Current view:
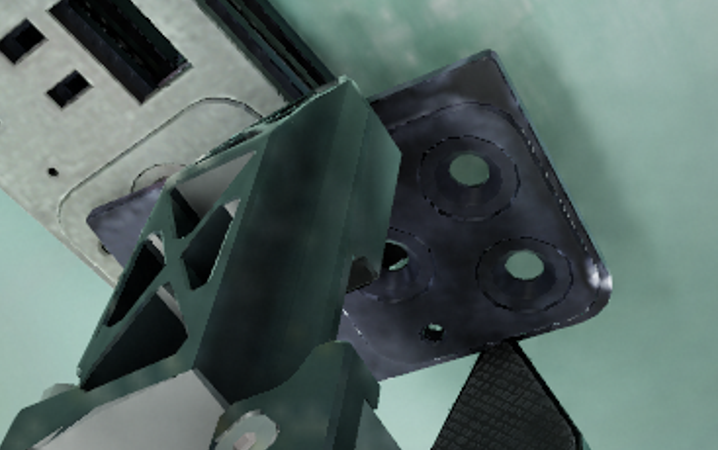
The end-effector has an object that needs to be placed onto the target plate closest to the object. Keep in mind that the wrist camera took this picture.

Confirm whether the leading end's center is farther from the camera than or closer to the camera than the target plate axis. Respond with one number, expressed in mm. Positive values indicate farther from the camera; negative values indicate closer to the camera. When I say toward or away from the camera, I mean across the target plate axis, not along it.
-7.8
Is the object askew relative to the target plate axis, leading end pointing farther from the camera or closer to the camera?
Closer
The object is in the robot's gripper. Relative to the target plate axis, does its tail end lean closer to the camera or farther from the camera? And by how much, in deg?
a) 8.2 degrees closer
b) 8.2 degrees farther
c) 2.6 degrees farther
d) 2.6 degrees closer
c
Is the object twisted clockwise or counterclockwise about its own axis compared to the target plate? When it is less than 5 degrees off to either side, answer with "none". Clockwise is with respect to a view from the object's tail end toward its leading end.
Clockwise
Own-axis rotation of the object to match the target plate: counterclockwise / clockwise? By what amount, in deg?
9.4 degrees counterclockwise
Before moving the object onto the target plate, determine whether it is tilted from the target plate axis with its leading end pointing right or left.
Right
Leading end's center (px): (354, 255)
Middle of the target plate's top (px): (213, 241)
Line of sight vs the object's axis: 39.9 degrees
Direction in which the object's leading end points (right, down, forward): [0.13, -0.59, 0.80]
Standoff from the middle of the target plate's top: 4.3 mm
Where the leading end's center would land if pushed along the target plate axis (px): (356, 240)
